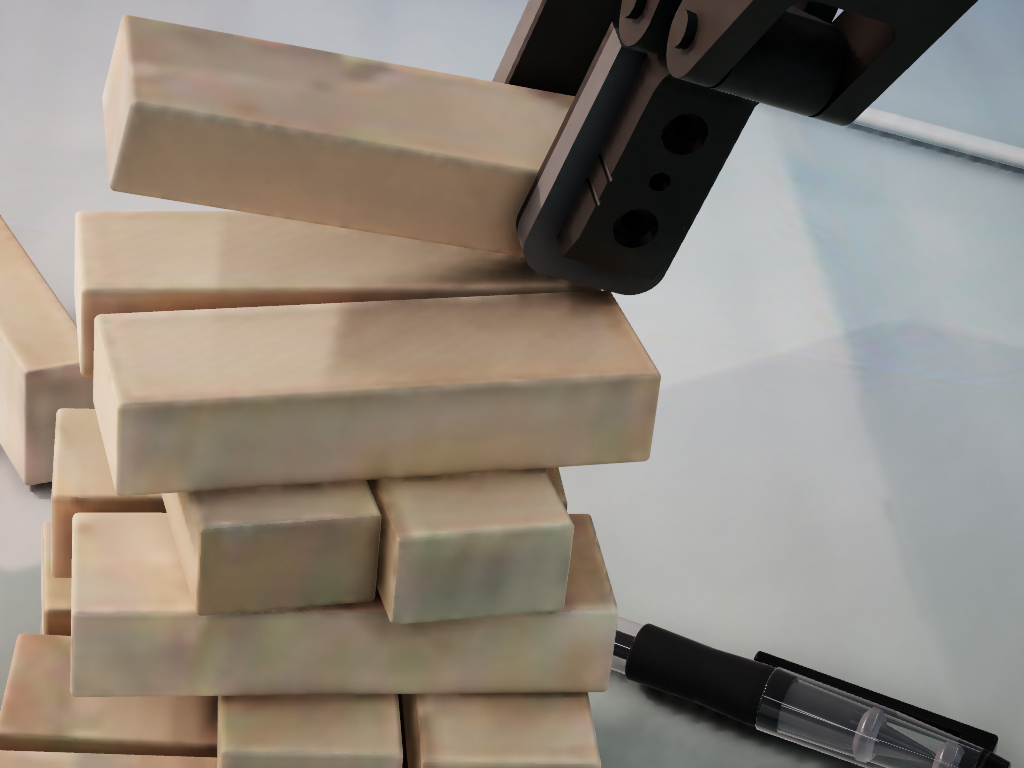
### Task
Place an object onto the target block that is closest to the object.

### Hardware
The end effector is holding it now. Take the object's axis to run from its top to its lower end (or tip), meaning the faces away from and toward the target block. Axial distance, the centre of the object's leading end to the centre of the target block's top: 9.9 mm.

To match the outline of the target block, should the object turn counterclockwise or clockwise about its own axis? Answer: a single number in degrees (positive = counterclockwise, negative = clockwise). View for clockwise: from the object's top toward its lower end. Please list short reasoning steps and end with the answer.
Across its lower end, its midline runs from (104, 144) to (601, 227)
Matched to the target block, that would run from (104, 142) to (602, 228)
So it's rolled about 1° counterclockwise
Answer: -1
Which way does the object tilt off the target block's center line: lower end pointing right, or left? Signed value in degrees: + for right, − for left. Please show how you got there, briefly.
Lower end at (360, 187)
10 mm back along its center line: (379, 129)
If it were straight, that would be at (365, 124)
The difference has a component of 14.0 px right
At about 7.0 px/mm, that's 14.0 / 7.0 = 2.0 mm
Its top leans asin(2.0 / 10) = 12° that way, so its lower end points left
Answer: -12
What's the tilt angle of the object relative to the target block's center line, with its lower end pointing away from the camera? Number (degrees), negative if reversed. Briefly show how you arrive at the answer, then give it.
Lower end at (360, 187)
10 mm back along its center line: (379, 129)
If it were straight, that would be at (365, 124)
The difference has a component of 2.3 px toward the camera
At about 2.98 px/mm, that's 2.3 / 2.98 = 0.8 mm
Its top leans asin(0.8 / 10) = 5° that way, so its lower end points away from the camera
Answer: 5
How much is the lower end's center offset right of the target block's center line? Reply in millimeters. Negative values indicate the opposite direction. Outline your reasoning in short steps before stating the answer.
Lower end at (360, 187), target block at (337, 247)
Gap along the axis ≈ 9.9 mm
Pushed straight on, it lands at (356, 247)
Its miss has a component of 19.4 px right
Scale that way ≈ 6.82 px/mm
Offset = 19.4 / 6.82 = 2.8 mm
Answer: 2.8
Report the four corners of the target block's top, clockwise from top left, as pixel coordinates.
(72, 207), (571, 208), (606, 288), (78, 291)
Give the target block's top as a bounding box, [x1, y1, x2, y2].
[72, 207, 606, 291]
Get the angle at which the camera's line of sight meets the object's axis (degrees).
60 deg
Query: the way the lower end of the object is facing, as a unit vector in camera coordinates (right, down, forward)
[-0.29, 0.78, 0.55]
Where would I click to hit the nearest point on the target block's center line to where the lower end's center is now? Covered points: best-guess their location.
(341, 187)
